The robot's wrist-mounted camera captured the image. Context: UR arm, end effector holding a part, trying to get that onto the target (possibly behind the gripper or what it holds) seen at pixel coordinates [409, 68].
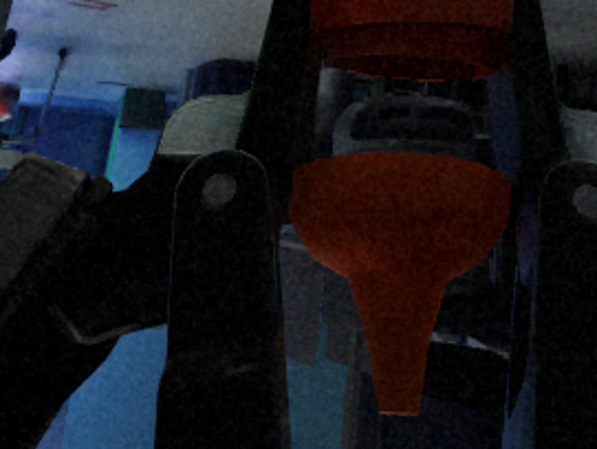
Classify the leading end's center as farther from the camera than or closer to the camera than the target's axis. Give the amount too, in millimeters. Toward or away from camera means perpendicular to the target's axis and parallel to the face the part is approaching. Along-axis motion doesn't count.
Can't tell exactly from this view: probably between 2 mm closer and 9 mm farther. A closer look or another angle would help.
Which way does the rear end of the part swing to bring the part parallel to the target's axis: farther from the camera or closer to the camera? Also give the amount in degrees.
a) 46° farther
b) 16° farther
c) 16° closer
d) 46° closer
b
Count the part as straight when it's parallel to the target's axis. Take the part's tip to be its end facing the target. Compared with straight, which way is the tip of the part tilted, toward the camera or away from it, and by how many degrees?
Away from the camera, 16°
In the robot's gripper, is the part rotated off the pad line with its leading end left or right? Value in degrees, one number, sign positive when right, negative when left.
+1
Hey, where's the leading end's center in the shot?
[399, 185]
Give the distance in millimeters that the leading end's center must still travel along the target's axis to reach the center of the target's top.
18 mm
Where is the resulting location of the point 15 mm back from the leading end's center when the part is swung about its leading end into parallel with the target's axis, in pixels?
[393, 294]
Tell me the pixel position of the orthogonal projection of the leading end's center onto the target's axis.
[402, 185]
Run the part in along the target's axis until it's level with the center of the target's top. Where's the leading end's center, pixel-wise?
[405, 67]
